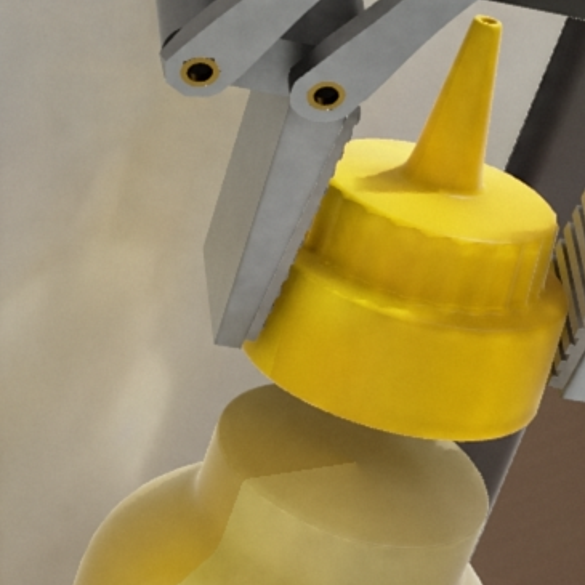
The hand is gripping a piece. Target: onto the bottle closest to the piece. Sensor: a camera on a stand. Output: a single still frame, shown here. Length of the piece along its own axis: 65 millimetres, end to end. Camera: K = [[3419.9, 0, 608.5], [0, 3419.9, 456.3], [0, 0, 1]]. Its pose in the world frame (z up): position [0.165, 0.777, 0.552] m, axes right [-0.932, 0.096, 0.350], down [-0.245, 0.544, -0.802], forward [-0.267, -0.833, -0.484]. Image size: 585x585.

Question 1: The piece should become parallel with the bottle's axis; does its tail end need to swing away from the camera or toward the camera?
toward

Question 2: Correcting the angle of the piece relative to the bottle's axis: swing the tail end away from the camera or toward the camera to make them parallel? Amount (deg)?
toward, 6°

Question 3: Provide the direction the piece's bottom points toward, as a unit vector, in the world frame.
[-0.06, 0.12, -0.99]

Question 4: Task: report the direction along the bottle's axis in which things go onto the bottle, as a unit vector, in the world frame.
[0.00, 0.00, -1.00]

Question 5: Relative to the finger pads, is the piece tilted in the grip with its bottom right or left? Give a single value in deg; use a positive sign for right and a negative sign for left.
+1

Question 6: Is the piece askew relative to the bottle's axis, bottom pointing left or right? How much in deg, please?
right, 5°

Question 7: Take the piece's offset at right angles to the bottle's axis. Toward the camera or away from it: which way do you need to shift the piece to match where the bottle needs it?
Toward

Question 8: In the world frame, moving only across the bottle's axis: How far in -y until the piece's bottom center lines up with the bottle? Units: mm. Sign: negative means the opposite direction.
-4
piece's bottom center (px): (388, 367)
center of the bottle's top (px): (355, 461)
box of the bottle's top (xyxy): [220, 378, 487, 548]
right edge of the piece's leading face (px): (536, 412)
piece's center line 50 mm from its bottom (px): (464, 102)
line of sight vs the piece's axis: 67°
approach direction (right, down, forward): [-0.35, 0.80, 0.48]
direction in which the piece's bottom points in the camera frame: [-0.28, 0.88, 0.39]
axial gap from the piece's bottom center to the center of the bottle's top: 18 mm
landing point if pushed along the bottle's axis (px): (356, 449)
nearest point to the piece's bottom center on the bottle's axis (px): (387, 379)
